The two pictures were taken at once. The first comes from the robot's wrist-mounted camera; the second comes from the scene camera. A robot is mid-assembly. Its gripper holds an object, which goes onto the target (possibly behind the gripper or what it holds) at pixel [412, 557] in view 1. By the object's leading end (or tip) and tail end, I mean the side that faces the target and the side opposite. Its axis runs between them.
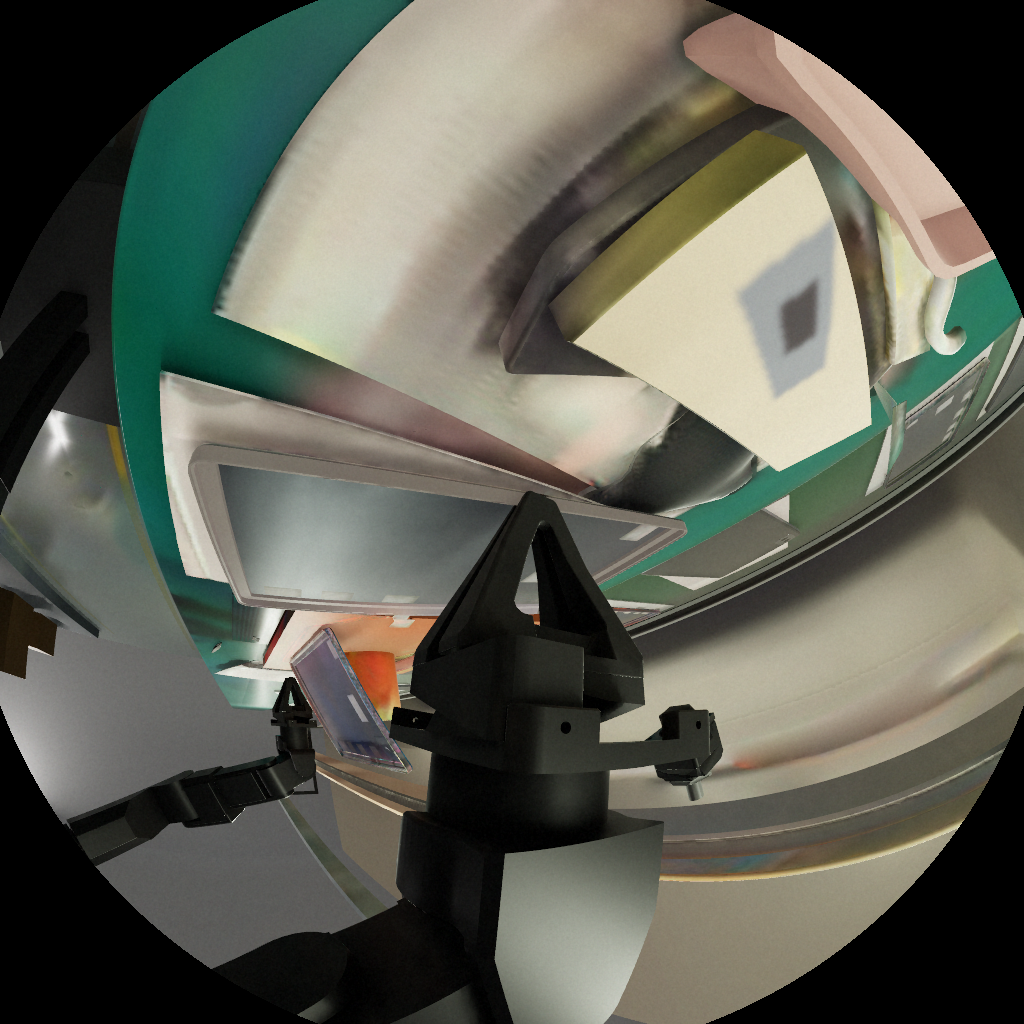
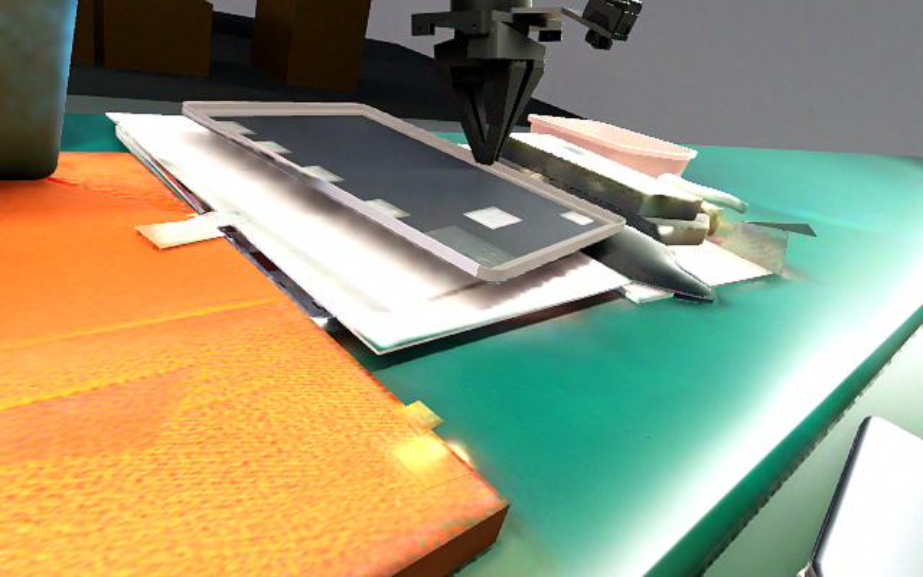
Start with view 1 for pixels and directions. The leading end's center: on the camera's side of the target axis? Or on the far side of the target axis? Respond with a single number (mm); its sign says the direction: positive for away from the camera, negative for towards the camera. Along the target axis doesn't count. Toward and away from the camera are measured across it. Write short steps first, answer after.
View 1: leading end at (445, 564), target at (412, 557)
View 2: leading end at (405, 174), target at (360, 193)
Let g be the gap along the axis, d the offset away from view 1's camera, and s the offset to the right in view 1
s ≈ 20.4 mm
In view 1 it looks 5.4 mm out along the axis: 0.91 g + 0.4 d - 0.02 s = 5.4
In view 2 it looks 18.7 mm out along the axis: 0.95 g - 0.3 d - 0.12 s = 18.7
Solving: g = 15.6 mm, d = -21.0 mm
Answer: -21.0
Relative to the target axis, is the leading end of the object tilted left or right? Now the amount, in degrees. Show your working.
Leading end at (445, 564)
10 mm back along its center line: (447, 580)
If it were straight, that would be at (447, 580)
The difference has a component of 0.0 px left
At about 1.73 px/mm, that's 0.0 / 1.73 = 0.0 mm
Its tail end leans asin(0.0 / 10) = 0° that way
Answer: 0°
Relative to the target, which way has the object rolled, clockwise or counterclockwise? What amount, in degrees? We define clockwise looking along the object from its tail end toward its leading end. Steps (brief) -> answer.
Across its leading end, its midline runs from (221, 543) to (602, 570)
Matched to the target, that would run from (218, 527) to (586, 579)
So it's rolled about 9° counterclockwise
Answer: Counterclockwise, 9°
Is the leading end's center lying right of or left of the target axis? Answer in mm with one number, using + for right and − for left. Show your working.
Leading end at (445, 564), target at (412, 557)
Gap along the axis ≈ 15.6 mm
Pushed straight on, it lands at (443, 540)
Its miss has a component of 32.4 px right
Scale that way ≈ 1.59 px/mm
Offset = 32.4 / 1.59 = 20.4 mm
Answer: 20.4
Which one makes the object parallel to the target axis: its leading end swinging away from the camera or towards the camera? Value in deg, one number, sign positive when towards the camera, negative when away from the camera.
-1
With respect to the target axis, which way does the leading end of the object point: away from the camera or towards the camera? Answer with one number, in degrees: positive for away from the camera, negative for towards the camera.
-1
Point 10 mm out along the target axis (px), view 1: (413, 571)
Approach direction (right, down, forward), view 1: [-0.17, -0.86, 0.48]
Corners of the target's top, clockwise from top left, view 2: (105, 112), (350, 124), (636, 281), (383, 357)
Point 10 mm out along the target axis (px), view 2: (362, 178)
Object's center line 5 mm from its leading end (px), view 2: (407, 166)
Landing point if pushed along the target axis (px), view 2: (400, 196)
